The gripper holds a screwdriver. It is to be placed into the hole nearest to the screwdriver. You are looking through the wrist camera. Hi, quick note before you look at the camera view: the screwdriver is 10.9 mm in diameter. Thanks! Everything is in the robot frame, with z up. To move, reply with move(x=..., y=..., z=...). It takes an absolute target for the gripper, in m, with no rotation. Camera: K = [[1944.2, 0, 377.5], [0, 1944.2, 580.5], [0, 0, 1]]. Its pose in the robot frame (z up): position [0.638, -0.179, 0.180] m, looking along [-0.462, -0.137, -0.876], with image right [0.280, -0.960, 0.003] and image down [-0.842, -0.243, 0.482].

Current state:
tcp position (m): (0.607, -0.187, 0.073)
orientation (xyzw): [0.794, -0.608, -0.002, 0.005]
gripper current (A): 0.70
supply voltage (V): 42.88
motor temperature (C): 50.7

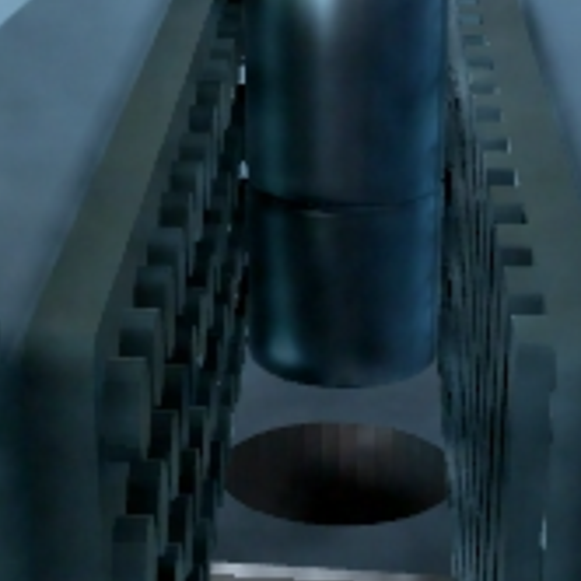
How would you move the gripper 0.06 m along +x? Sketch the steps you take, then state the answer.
Now at (0.607, -0.187, 0.073)
Move by (0.060, 0.000, 0.000)
x: 0.607 + 0.060 = 0.667
y: -0.187 + 0.000 = -0.187
z: 0.073 + 0.000 = 0.073
Answer: move(x=0.667, y=-0.187, z=0.073)
